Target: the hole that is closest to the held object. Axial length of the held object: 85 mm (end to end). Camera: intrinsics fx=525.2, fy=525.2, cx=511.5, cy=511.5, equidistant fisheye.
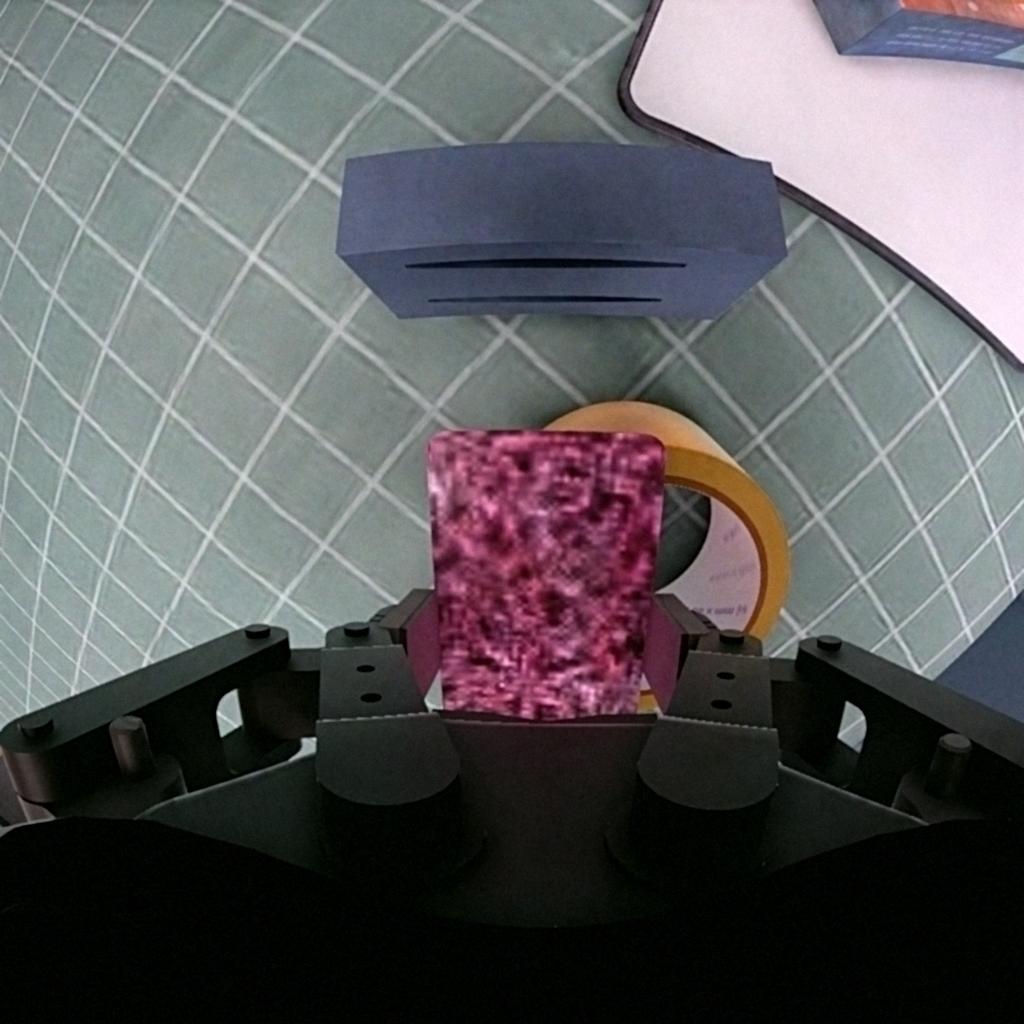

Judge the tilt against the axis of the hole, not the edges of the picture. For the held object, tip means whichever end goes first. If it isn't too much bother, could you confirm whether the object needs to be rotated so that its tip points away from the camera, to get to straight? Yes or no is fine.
Yes
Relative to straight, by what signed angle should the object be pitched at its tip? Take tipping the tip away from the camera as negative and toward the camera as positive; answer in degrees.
-13°
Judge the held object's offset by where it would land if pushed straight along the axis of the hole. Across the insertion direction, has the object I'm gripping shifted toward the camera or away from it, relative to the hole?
It has shifted toward the camera.
